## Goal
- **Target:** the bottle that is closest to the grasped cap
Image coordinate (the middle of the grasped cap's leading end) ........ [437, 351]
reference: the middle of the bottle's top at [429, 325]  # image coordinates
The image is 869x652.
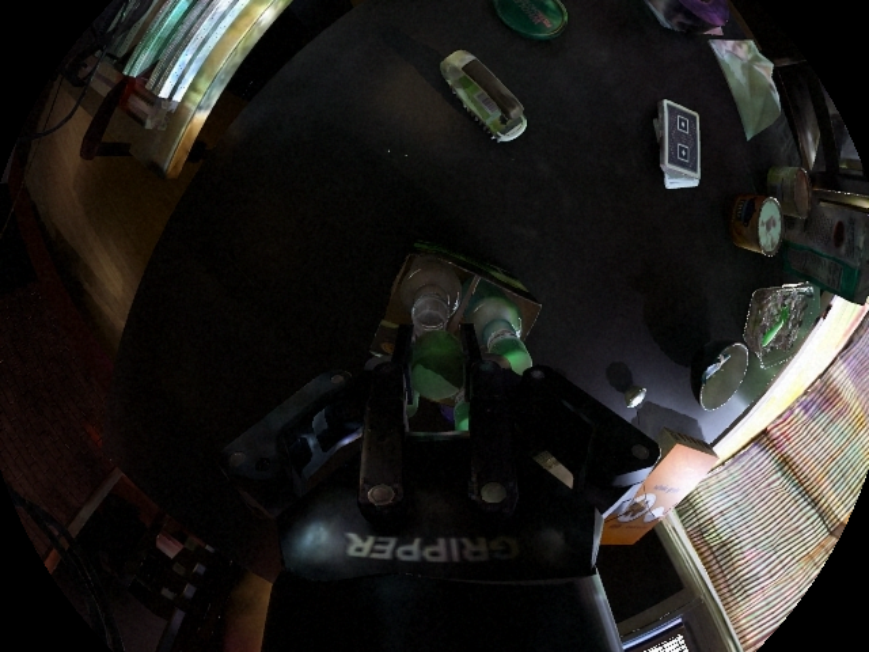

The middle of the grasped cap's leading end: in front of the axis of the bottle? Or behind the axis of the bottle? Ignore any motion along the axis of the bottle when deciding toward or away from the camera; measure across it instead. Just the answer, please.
Behind
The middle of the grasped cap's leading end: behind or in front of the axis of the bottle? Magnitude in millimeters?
1.9 mm behind
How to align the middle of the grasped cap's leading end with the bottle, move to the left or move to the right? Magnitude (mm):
4.3 mm left
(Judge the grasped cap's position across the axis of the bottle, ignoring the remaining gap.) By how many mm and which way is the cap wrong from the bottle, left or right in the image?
4.3 mm right
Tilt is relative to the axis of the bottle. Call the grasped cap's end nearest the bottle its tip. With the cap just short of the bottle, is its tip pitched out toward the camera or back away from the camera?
Out toward the camera
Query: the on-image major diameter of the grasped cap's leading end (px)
50
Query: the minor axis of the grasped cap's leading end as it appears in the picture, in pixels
43
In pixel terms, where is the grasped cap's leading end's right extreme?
[462, 351]
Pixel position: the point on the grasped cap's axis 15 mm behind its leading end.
[437, 368]
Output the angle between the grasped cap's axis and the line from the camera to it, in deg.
31
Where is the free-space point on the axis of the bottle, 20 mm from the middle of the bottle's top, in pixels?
[429, 340]
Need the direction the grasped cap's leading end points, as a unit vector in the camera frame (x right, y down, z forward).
[0.00, -0.44, 0.90]
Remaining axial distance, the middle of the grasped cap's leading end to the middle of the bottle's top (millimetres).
29.4 mm
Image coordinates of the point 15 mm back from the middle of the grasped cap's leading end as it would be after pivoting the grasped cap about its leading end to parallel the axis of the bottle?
[437, 366]
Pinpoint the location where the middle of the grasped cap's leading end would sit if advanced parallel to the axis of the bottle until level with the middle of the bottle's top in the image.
[437, 328]
